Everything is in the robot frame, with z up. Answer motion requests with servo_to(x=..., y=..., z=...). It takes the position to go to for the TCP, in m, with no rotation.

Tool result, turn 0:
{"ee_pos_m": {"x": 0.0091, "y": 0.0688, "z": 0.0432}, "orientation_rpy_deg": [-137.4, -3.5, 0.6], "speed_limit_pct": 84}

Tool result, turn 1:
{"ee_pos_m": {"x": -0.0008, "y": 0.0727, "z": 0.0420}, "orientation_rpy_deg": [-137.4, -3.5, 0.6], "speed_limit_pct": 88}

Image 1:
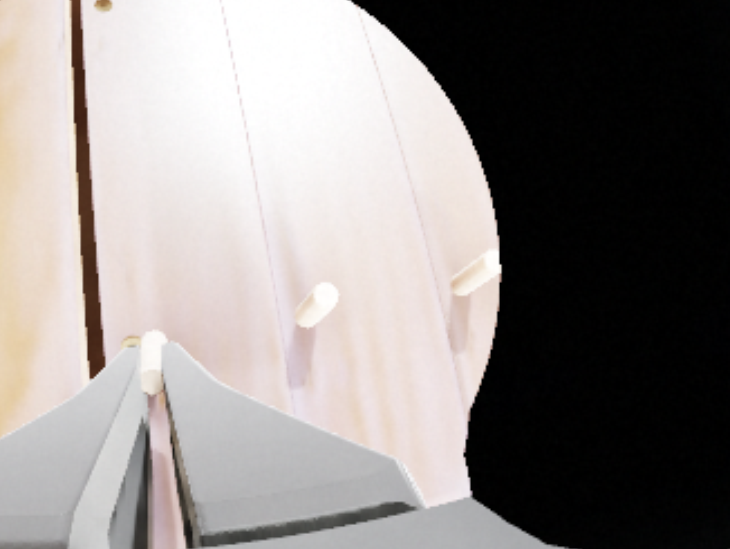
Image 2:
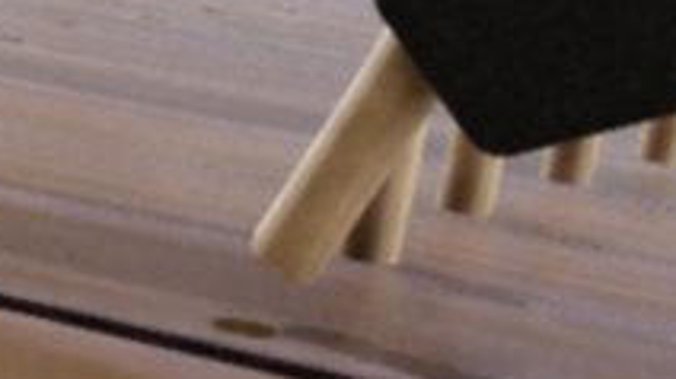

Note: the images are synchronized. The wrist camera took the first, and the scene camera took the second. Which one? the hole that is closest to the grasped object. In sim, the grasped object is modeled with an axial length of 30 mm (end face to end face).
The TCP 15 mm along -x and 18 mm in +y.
servo_to(x=-0.0158, y=0.0907, z=0.0420)
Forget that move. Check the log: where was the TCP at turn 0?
{"x": 0.0091, "y": 0.0688, "z": 0.0432}
